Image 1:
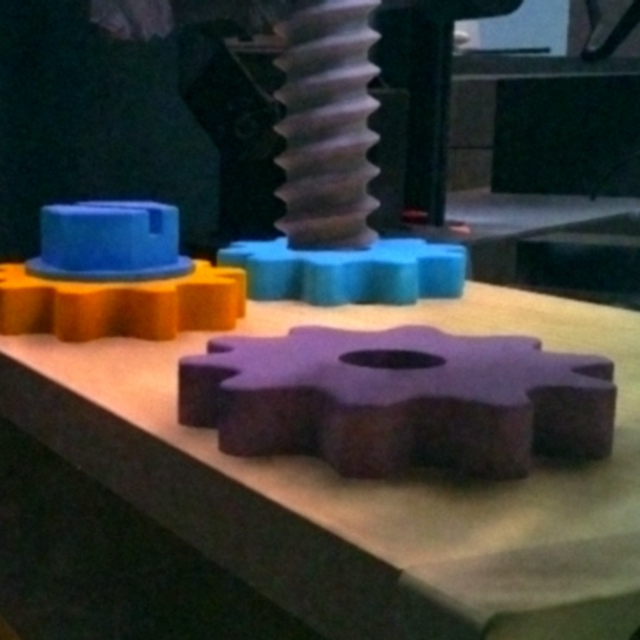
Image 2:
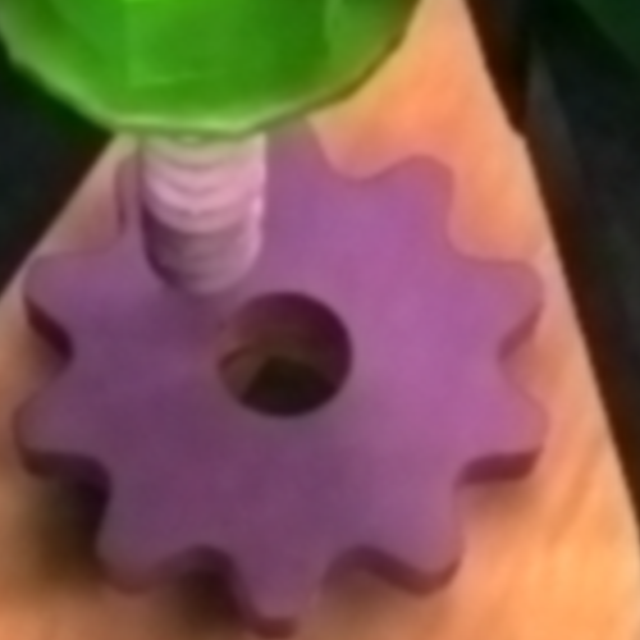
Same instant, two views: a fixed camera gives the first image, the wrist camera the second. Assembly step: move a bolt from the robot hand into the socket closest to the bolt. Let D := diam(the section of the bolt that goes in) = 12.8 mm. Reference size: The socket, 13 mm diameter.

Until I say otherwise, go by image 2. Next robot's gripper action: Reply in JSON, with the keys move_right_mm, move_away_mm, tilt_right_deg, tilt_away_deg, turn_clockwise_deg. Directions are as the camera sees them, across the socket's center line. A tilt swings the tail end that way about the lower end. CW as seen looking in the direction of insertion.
{"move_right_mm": 8.1, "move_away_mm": -4.6, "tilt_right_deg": 0, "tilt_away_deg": -2, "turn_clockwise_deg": 0}
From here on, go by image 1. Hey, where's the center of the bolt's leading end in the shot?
(331, 248)
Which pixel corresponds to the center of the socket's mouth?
(391, 358)
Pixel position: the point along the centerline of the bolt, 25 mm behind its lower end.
(332, 42)
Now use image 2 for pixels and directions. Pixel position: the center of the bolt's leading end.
(201, 244)
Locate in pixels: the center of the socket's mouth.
(283, 353)
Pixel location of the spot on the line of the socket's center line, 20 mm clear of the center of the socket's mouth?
(290, 268)
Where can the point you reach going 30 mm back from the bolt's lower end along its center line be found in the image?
(200, 75)
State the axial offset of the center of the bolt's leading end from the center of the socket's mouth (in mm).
15 mm
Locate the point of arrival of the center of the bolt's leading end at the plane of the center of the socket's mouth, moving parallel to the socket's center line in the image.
(202, 308)
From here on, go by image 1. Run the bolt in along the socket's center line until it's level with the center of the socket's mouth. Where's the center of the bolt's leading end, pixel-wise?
(327, 364)
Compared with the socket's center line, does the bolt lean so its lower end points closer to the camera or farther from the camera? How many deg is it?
Closer, 1°
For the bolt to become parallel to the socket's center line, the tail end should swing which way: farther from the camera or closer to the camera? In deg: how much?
Closer, 1°
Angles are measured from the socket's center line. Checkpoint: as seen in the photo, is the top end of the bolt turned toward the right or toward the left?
left
